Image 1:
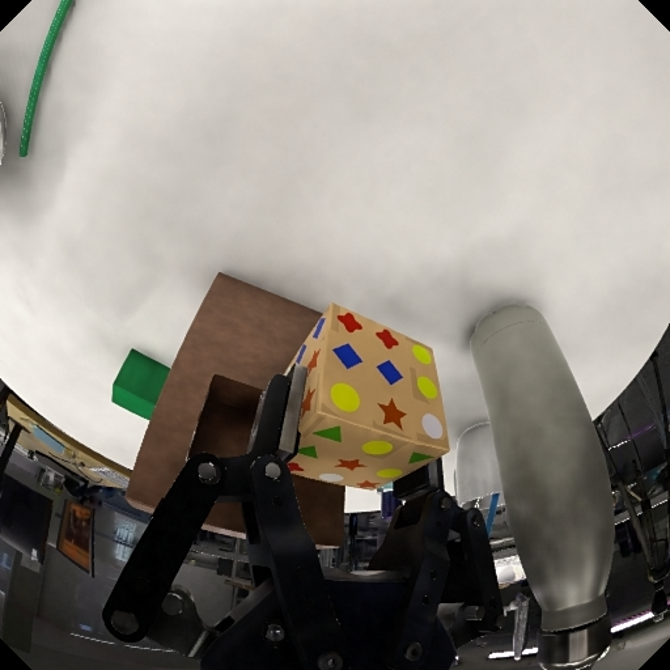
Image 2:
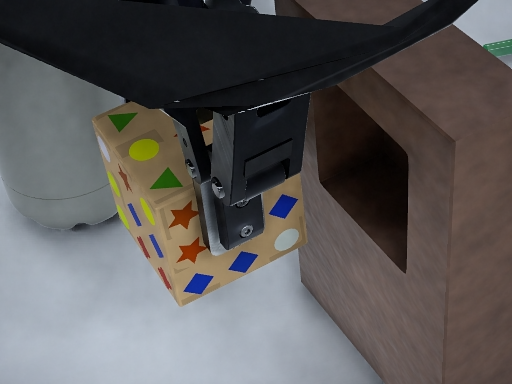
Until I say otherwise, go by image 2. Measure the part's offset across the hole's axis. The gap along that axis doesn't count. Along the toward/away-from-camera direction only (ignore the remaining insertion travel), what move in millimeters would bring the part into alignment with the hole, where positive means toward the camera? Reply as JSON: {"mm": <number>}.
{"mm": 24.9}

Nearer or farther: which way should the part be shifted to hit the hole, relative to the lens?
Nearer

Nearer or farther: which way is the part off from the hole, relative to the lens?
Farther

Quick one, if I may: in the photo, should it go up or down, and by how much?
Down, 19.1 mm

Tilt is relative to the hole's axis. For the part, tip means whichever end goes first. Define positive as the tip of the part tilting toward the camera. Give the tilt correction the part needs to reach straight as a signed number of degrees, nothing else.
-2

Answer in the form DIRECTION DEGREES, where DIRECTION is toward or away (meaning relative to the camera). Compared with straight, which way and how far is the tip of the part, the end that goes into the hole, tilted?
toward 2
